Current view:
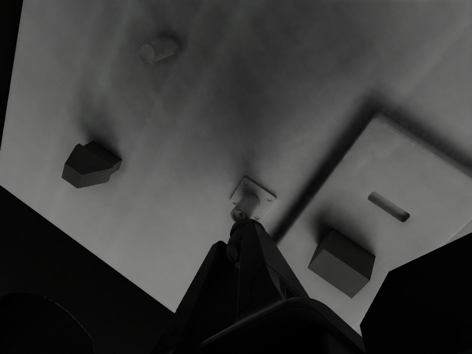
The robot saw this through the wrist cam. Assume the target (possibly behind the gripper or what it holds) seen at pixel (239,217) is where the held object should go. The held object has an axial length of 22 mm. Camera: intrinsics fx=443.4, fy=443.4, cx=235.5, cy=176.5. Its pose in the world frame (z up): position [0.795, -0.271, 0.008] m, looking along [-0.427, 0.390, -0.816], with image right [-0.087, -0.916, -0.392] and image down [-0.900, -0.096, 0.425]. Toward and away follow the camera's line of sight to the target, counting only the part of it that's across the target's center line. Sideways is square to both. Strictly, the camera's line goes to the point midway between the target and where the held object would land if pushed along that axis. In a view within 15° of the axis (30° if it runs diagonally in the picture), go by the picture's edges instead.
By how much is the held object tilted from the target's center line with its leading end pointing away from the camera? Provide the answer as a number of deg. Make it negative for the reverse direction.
8
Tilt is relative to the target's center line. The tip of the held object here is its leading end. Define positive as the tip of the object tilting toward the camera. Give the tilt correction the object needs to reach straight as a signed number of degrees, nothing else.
8
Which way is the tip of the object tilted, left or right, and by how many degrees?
Left, 10 degrees
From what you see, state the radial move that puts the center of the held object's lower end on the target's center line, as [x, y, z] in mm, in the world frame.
[3.6, 6.3, 0.0]
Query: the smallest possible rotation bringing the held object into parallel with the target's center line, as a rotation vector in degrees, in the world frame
[-12, -1, 0]
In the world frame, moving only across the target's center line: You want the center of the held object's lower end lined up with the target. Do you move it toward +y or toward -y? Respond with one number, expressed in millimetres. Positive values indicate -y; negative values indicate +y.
-6.3
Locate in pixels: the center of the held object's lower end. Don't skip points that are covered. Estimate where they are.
[248, 233]
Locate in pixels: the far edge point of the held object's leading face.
[240, 245]
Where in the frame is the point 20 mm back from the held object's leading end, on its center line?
[240, 261]
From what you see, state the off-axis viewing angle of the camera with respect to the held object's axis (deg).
34°
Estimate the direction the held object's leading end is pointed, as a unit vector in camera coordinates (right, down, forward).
[0.19, -0.43, 0.88]
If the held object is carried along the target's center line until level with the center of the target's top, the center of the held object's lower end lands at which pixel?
[253, 226]
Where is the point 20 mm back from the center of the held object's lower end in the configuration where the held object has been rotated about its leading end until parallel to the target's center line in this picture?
[229, 260]
